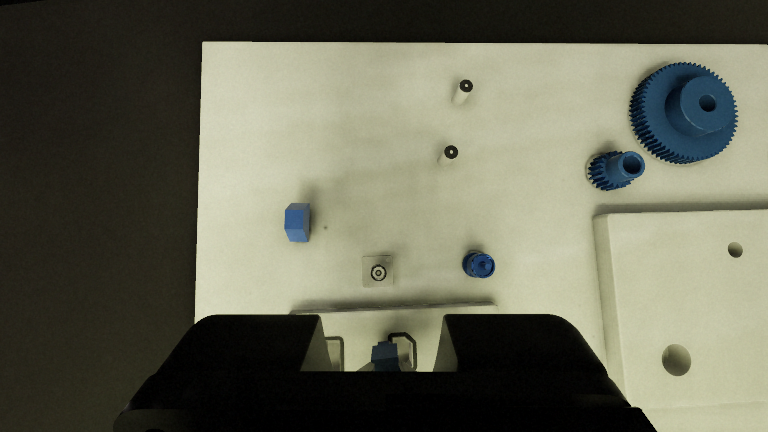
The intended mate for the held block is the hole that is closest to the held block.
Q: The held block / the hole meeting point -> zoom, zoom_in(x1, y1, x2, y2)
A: zoom_in(340, 300, 440, 400)
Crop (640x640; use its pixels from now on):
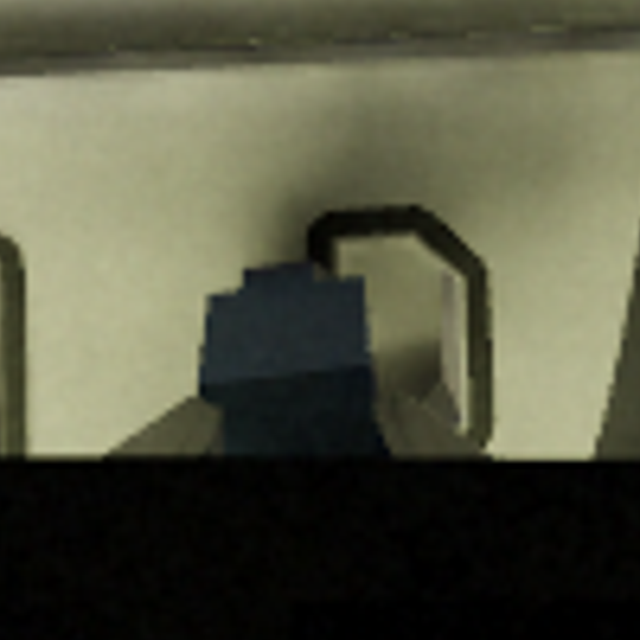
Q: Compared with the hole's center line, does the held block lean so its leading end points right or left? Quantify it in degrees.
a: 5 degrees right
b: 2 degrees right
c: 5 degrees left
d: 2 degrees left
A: a
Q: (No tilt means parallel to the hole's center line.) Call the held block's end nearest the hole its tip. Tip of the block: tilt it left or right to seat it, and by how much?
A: Left by 5°
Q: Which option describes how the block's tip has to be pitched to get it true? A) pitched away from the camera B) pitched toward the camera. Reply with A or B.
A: A
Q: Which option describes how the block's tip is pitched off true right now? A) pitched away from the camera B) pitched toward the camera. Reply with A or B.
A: B
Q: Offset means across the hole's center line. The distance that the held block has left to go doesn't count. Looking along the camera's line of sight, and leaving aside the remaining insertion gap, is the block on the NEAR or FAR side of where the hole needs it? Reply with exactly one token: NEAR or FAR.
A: NEAR
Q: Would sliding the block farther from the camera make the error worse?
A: No
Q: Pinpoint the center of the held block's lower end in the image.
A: x=302, y=362
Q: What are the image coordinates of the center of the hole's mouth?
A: x=400, y=355
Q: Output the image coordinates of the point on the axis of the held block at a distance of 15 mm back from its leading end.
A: x=301, y=446
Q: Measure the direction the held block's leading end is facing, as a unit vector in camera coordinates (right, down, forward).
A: [0.01, 0.01, 1.00]
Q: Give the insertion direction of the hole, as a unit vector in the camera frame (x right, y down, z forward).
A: [-0.06, 0.11, 0.99]
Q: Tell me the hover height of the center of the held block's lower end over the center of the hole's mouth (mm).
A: 3.3 mm
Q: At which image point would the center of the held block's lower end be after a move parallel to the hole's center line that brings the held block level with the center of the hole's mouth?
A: x=299, y=350
